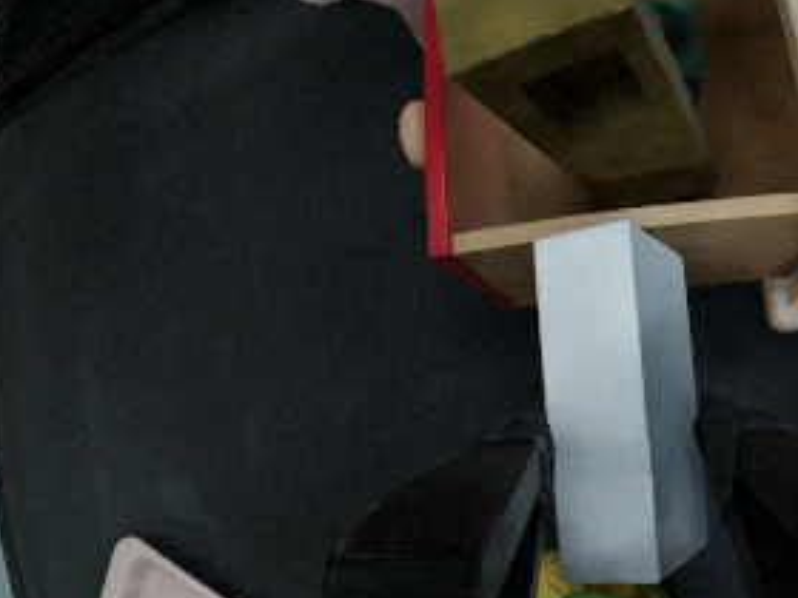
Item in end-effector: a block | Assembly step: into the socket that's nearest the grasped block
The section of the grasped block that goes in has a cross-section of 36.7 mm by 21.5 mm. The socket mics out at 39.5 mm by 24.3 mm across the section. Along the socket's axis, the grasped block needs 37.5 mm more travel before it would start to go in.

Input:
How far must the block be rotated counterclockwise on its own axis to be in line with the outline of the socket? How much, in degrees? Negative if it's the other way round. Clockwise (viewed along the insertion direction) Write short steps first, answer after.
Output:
Across its leading end, its midline runs from (570, 255) to (658, 238)
Matched to the socket, that would run from (568, 254) to (660, 239)
So it's rolled about 6° counterclockwise
Answer: -6

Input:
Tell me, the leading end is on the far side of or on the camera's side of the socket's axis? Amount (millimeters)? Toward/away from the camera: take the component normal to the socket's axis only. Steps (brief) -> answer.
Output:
Leading end at (613, 247), socket at (593, 101)
Gap along the axis ≈ 37.5 mm
Pushed straight in, it lands at (579, 103)
Its miss has a component of 1.7 px towards the camera
Scale that way ≈ 1.88 px/mm
Offset = 1.7 / 1.88 = 0.9 mm
Answer: Camera's side, 0.9 mm

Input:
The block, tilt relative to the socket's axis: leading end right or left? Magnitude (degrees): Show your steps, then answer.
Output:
Leading end at (613, 247)
50 mm back along its center line: (633, 470)
If it were straight, that would be at (663, 466)
The difference has a component of 29.9 px left
At about 4.58 px/mm, that's 29.9 / 4.58 = 6.5 mm
Its tail end leans asin(6.5 / 50) = 7° that way, so its leading end points right
Answer: Right, 7°

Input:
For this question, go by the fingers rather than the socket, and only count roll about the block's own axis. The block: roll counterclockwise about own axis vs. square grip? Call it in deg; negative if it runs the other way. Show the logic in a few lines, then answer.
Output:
Across its leading end, its midline runs from (570, 255) to (658, 238)
Square in the fingers, that would run from (565, 250) to (660, 243)
So it's rolled about 26° counterclockwise
Answer: 26
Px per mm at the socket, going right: 4.2
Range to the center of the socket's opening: 16.4 cm
